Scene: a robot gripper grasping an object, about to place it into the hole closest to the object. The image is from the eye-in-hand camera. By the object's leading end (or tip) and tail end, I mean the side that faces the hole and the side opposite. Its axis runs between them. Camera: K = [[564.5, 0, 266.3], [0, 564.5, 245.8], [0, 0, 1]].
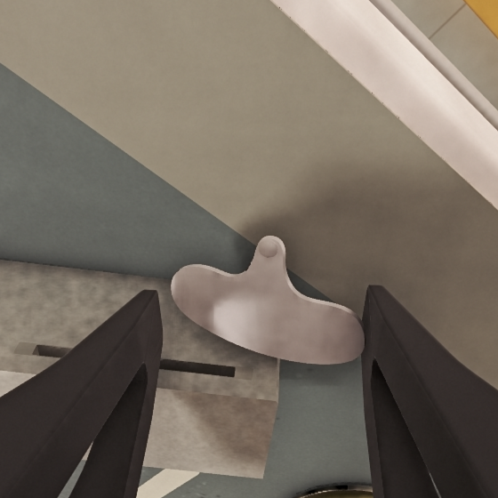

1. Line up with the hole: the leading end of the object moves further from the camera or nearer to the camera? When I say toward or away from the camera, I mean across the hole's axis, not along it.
further
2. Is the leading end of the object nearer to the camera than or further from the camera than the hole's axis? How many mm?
nearer, 3.4 mm
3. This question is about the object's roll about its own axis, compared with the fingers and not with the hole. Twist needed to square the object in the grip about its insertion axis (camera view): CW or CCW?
CCW
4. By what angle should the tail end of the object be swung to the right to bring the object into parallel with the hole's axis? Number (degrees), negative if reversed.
0
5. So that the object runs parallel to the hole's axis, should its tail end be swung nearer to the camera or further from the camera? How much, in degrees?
nearer, 12°
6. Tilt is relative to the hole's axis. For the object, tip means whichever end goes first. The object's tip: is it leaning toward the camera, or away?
toward
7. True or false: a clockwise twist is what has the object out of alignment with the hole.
True
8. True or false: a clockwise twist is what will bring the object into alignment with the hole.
False
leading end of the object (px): [257, 350]
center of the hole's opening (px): [135, 360]
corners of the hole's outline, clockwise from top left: [36, 344], [235, 366], [234, 377], [31, 354]
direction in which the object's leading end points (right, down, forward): [-0.11, 0.89, 0.43]
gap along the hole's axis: 8.7 mm
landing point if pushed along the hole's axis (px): [253, 376]
